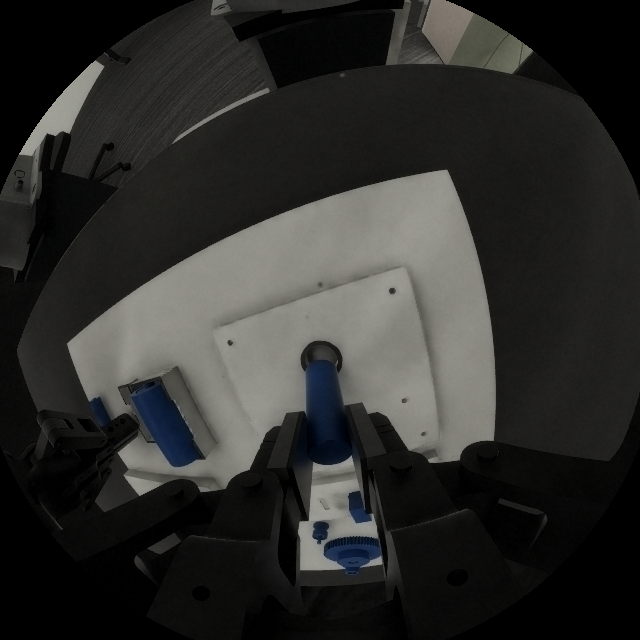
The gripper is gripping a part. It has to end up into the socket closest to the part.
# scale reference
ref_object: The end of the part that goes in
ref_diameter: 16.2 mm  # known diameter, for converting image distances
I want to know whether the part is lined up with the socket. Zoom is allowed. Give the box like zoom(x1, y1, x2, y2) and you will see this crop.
zoom(200, 310, 390, 500)
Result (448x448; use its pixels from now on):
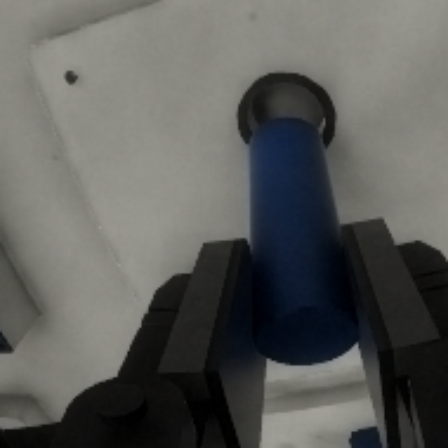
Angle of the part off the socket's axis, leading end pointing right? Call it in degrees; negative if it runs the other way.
-11.1
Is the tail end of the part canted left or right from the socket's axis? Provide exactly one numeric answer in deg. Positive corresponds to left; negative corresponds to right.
-11.1
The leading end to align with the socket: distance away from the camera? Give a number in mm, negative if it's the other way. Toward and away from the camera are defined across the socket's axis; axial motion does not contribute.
-4.4
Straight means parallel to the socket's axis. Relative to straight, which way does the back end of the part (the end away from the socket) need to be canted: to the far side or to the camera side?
Camera side
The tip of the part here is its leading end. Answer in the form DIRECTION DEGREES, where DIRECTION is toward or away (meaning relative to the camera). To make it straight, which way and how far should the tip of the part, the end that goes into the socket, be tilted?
away 11.6
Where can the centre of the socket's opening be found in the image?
(285, 119)
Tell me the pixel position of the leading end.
(285, 146)
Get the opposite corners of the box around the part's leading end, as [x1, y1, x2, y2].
[248, 115, 323, 175]
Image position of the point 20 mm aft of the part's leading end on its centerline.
(293, 209)
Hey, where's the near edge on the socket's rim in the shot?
(293, 83)
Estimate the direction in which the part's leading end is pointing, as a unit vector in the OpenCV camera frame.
[-0.06, -0.41, 0.91]
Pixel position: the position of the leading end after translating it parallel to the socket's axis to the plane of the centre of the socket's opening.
(287, 139)
